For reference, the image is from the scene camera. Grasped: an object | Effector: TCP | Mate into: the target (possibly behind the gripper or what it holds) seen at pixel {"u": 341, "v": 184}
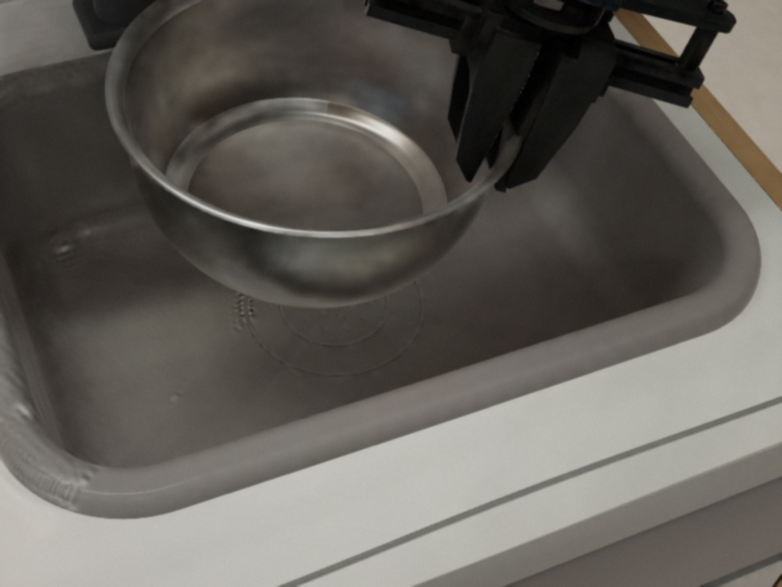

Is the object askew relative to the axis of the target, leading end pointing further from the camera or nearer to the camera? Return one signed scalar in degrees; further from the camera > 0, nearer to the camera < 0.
1
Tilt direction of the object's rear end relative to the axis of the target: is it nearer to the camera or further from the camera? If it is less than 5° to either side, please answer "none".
none
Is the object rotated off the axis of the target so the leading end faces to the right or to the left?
Left
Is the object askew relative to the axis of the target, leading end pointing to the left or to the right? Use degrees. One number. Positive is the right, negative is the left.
-4
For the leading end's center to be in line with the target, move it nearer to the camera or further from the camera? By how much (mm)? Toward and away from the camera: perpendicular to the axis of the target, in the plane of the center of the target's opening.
13 mm further
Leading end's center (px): [306, 204]
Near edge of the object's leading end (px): [301, 307]
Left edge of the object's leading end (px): [175, 192]
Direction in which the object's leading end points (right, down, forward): [-0.14, 0.62, 0.77]
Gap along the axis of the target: 3 mm
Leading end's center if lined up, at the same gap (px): [341, 176]
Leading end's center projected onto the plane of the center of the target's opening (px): [306, 211]
